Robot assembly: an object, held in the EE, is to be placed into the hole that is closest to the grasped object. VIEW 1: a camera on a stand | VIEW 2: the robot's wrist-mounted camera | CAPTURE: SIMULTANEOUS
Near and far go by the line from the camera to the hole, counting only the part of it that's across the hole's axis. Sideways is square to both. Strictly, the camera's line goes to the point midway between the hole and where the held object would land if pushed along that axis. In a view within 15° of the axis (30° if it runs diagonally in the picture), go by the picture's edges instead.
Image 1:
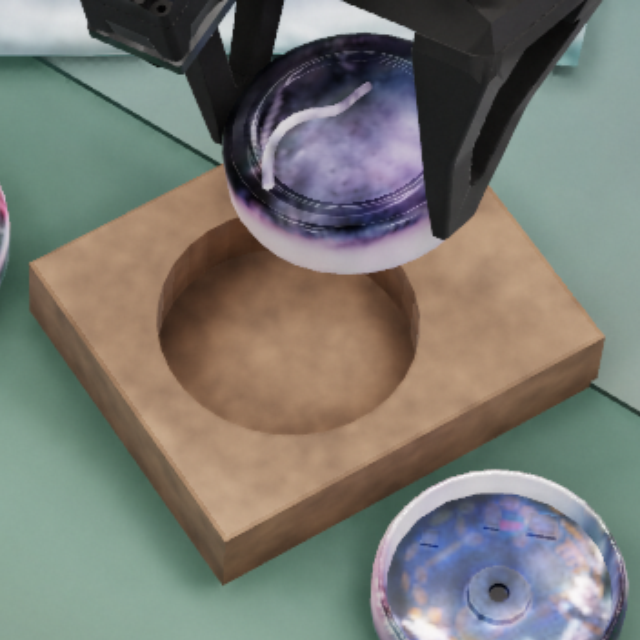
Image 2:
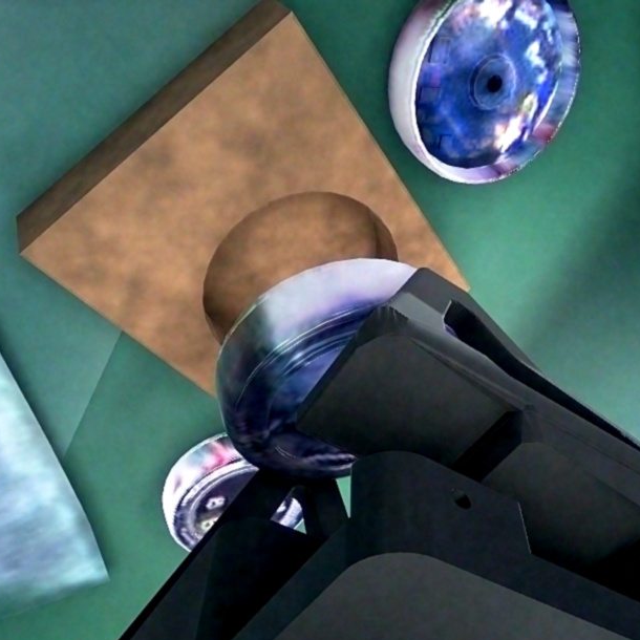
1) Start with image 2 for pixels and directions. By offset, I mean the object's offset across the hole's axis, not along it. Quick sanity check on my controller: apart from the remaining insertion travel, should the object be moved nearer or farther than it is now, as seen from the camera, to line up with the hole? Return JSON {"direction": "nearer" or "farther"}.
{"direction": "farther"}
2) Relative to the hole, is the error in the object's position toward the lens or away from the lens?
Toward the lens
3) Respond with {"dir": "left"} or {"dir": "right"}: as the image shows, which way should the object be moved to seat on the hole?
{"dir": "right"}
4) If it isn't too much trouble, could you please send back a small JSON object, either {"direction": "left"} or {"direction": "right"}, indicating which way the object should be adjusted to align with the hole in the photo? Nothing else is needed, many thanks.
{"direction": "right"}
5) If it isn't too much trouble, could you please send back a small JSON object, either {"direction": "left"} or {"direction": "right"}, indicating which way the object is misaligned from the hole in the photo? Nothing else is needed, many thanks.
{"direction": "left"}
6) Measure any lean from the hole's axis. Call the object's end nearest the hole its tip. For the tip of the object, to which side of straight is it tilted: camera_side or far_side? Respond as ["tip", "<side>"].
["tip", "camera_side"]
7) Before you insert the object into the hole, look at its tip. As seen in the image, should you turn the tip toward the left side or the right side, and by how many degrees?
The left side, 8 degrees
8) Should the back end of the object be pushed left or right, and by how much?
Right, 8°
